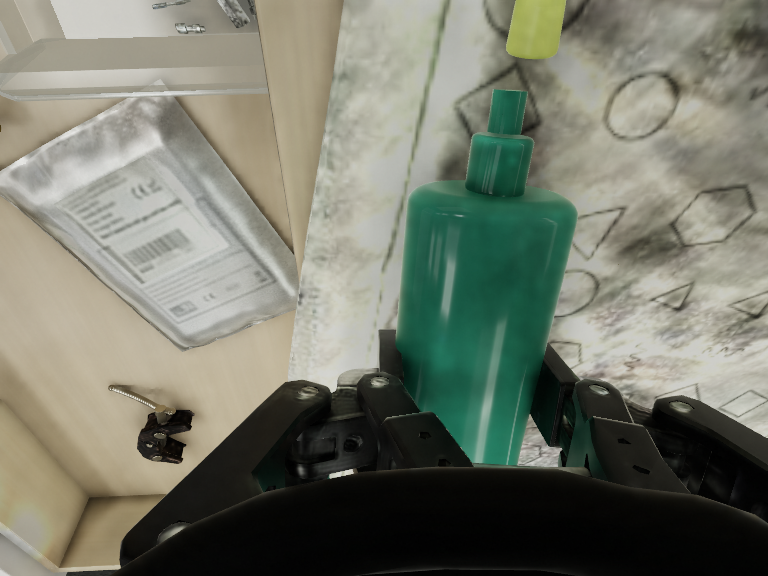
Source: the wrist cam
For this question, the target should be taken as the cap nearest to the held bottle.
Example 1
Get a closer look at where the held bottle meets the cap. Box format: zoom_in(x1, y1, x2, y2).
zoom_in(440, 30, 640, 230)
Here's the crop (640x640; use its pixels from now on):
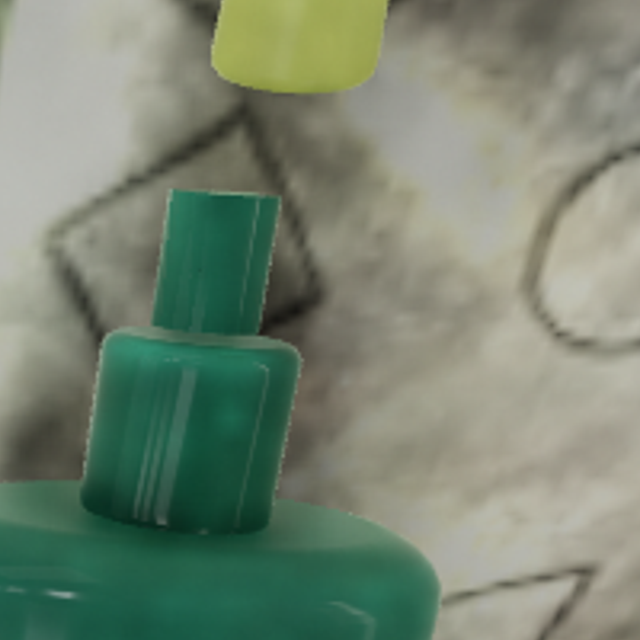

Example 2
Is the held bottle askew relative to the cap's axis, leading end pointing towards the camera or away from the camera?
away

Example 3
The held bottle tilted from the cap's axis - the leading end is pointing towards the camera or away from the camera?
away
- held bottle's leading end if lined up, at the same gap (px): x=267, y=197
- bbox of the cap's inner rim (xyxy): [223, 56, 358, 92]
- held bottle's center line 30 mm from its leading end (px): x=165, y=567

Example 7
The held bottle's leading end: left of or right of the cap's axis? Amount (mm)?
left, 3.2 mm

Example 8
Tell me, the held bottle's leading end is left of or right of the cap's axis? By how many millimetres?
left, 3.2 mm
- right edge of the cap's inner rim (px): x=359, y=78
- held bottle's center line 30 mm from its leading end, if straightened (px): x=167, y=532
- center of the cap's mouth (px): x=290, y=74

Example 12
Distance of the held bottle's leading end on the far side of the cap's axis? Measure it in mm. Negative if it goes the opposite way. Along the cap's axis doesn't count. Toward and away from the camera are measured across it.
0.2
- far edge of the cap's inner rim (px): x=292, y=57
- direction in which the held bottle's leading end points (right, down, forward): [0.06, -0.90, -0.43]
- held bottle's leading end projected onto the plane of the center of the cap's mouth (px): x=246, y=70
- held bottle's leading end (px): x=225, y=192
